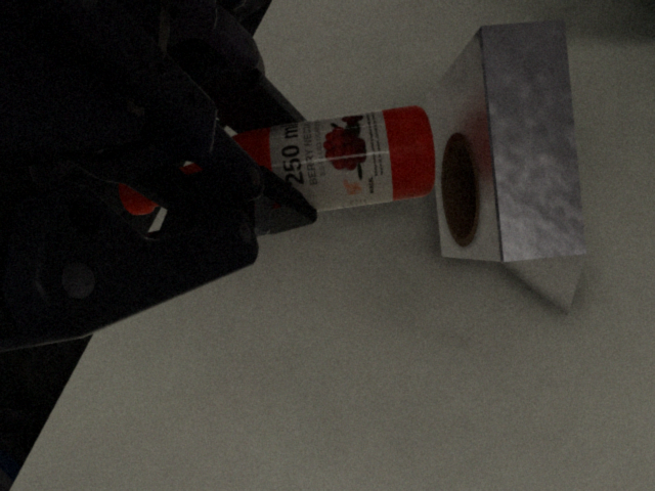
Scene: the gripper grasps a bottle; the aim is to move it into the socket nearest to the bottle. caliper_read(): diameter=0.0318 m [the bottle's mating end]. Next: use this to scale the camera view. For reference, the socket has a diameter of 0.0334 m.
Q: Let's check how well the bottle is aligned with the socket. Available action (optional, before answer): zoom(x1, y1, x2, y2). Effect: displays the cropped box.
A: zoom(240, 10, 550, 320)
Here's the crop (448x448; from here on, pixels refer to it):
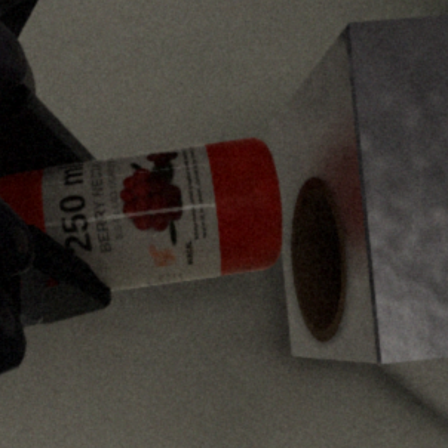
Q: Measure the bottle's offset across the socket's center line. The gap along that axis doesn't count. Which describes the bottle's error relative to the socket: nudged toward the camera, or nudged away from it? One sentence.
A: It's nudged away from the camera.
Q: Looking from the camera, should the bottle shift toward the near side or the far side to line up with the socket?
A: Near side
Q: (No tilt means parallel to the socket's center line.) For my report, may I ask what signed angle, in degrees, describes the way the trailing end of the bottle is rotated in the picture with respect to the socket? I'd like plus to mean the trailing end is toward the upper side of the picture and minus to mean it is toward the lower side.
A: -3°
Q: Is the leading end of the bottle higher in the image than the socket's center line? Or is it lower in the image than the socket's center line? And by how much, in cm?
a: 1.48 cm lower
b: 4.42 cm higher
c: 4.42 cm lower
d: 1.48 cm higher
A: d
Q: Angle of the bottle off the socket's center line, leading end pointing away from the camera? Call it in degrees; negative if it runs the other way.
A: -5
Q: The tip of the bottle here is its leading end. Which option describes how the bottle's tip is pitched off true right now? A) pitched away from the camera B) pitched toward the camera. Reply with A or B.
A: B
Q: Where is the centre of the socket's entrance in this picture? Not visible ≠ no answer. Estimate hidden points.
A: (315, 260)
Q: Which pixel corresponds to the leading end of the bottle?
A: (271, 202)
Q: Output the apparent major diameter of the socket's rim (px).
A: 141
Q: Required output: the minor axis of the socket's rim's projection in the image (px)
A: 46
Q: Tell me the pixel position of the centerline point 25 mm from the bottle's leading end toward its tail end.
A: (169, 217)
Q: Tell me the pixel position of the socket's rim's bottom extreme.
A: (319, 329)
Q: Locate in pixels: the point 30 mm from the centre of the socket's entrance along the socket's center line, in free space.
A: (190, 272)
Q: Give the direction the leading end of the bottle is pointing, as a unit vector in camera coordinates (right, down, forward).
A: [0.99, -0.13, -0.07]
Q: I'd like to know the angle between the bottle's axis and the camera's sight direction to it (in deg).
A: 80
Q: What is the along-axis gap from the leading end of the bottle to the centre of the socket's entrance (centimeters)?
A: 0.83
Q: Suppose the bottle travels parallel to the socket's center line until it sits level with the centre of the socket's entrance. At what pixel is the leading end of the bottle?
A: (305, 199)
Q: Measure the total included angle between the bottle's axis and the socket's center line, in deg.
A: 6
